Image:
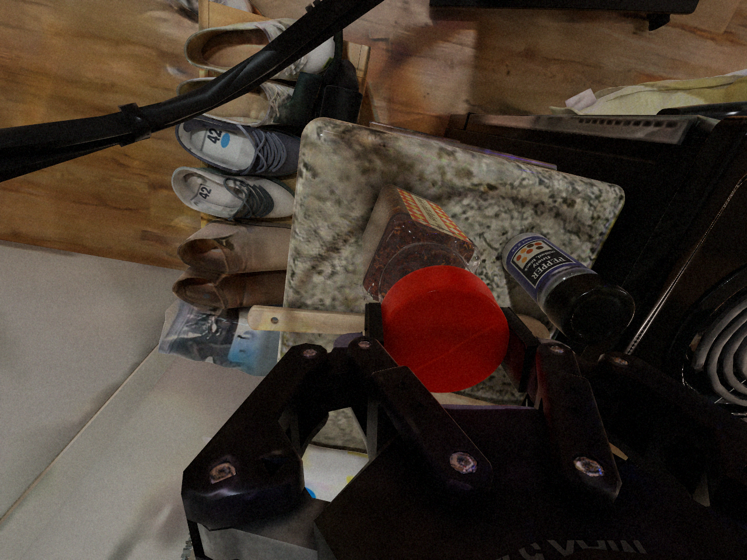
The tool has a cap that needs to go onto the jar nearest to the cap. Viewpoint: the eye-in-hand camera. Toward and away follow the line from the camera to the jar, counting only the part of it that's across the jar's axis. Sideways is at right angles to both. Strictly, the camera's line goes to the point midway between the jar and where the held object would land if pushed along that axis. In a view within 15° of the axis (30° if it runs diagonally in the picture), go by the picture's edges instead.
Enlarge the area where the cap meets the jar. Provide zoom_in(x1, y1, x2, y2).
zoom_in(360, 200, 530, 370)
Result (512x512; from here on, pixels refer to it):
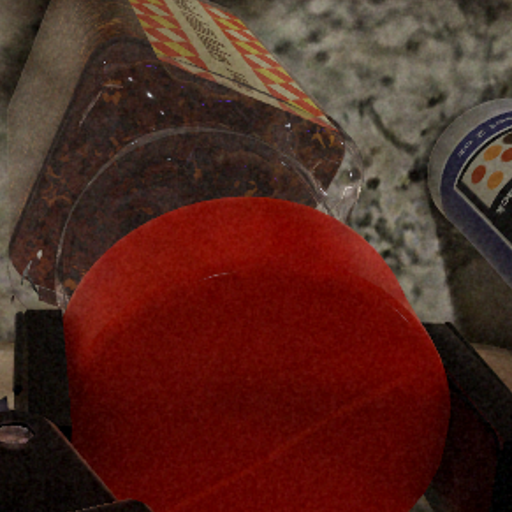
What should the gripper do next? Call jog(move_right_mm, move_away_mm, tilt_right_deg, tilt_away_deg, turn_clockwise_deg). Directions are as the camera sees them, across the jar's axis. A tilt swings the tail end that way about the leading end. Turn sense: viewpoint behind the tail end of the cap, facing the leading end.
jog(0.0, -2.3, 2, 1, 0)
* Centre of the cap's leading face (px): (230, 356)
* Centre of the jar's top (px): (216, 318)
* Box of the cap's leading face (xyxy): [55, 194, 407, 496]
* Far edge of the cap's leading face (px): (276, 488)
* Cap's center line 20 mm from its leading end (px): (251, 431)
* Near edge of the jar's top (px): (171, 186)
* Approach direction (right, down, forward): [-0.02, -0.43, 0.90]
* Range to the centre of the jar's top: 17.6 cm
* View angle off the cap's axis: 33°
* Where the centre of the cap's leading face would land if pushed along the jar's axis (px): (220, 329)
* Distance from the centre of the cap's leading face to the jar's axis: 2 mm
